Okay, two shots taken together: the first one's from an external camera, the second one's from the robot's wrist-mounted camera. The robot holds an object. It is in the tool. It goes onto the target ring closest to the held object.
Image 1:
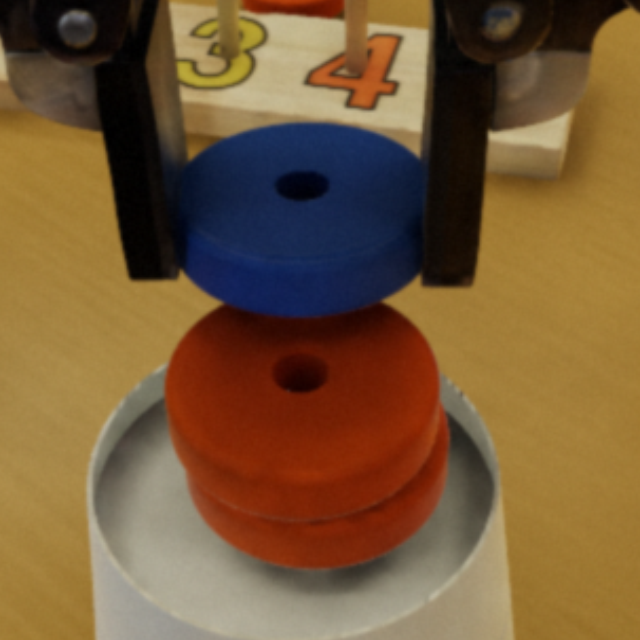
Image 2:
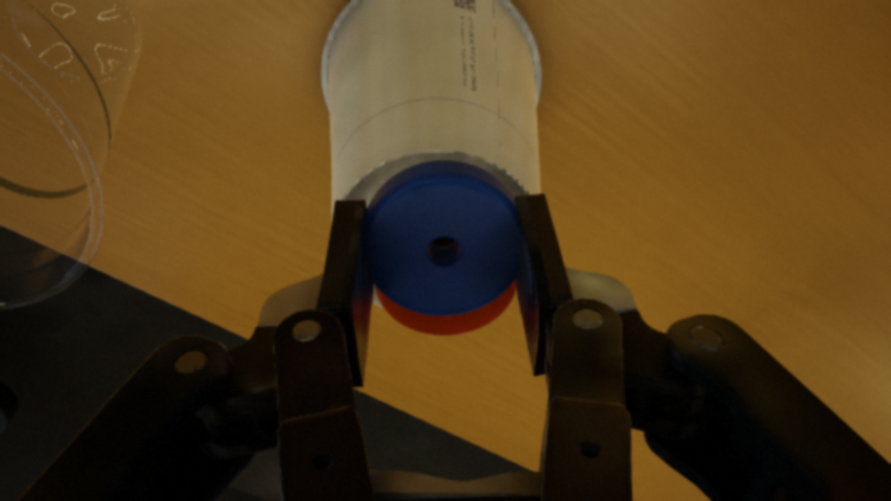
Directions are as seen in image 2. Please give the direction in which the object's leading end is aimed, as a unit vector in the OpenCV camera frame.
[-0.03, -0.53, 0.85]

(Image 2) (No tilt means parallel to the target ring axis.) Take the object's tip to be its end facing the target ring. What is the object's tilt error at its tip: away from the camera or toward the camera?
The tip is off by 6° away from the camera.

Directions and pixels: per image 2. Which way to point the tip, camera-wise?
Toward the camera.

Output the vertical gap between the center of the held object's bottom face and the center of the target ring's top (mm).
4.2

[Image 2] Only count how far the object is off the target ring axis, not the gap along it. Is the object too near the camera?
Yes

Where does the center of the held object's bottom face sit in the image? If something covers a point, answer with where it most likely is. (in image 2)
(443, 230)

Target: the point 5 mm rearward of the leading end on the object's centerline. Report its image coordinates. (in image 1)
(302, 214)

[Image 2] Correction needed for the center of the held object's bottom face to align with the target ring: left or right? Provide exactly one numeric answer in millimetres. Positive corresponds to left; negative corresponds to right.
-0.2

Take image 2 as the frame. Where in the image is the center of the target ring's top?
(446, 287)

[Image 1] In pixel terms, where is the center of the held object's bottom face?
(303, 243)

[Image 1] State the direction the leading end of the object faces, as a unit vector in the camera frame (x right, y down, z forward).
[0.06, 0.78, 0.63]

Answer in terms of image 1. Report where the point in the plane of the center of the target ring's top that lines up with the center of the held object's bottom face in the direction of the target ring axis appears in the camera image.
(304, 265)

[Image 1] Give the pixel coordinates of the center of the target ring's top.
(300, 370)

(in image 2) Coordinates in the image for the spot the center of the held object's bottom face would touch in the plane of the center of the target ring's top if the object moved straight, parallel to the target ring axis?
(442, 220)

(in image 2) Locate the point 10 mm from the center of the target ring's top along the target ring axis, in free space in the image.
(447, 313)

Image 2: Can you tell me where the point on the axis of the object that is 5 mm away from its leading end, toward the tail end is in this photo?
(443, 241)

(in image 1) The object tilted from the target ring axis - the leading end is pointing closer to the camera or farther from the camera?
Closer

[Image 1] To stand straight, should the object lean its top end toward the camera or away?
toward
